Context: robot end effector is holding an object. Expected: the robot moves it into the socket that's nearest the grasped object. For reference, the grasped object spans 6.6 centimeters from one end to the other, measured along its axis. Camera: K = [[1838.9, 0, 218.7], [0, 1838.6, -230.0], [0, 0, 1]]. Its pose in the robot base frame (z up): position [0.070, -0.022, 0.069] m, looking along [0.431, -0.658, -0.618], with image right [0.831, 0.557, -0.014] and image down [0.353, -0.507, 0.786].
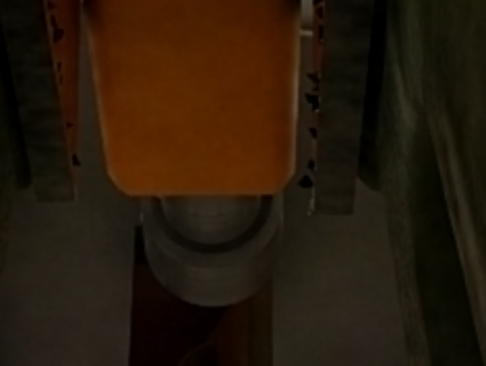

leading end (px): (213, 243)
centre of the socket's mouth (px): (202, 302)
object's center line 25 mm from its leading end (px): (204, 37)
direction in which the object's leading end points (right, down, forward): [0.01, 0.60, 0.80]
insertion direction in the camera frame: [-0.25, 0.61, 0.76]
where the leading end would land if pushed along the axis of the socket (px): (163, 326)
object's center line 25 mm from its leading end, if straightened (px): (342, 31)

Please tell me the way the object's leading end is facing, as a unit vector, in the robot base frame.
[0.57, -0.82, -0.02]

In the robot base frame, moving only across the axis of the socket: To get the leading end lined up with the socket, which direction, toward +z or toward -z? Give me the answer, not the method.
-z

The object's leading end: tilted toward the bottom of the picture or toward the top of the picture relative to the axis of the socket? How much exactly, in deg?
up, 2 degrees

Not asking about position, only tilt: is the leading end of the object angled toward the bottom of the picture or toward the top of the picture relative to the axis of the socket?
up

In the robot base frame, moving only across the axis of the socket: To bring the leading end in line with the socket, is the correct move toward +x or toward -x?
+x

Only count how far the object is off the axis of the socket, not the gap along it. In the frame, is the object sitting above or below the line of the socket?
Below

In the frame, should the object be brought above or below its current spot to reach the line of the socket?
Above

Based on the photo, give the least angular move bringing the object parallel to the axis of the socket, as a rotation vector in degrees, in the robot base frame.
[-2, -1, -15]
